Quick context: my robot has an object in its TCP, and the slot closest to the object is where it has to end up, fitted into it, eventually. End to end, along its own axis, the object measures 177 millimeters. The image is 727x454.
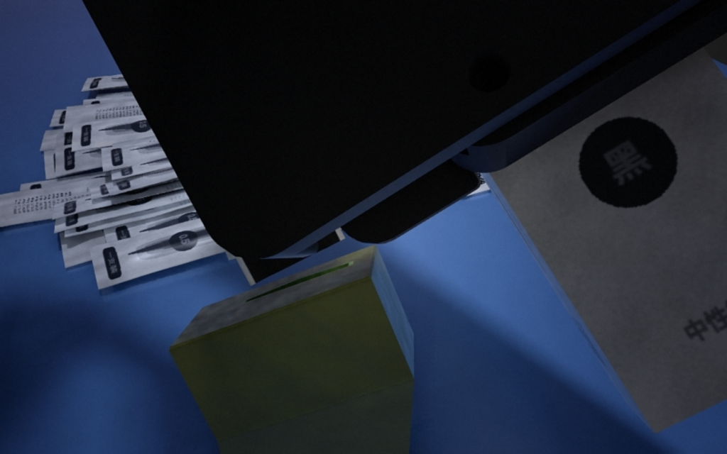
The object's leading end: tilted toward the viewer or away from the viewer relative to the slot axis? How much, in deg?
1° toward
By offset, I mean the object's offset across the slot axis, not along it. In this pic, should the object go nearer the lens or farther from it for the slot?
Farther
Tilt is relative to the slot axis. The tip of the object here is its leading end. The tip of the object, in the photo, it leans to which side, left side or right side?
right
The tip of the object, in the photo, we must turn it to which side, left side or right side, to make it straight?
left
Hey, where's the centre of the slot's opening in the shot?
(296, 281)
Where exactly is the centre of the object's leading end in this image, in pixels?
(298, 261)
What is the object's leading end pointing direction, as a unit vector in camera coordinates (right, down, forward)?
[0.43, 0.88, 0.22]
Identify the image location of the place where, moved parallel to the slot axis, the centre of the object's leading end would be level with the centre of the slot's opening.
(306, 280)
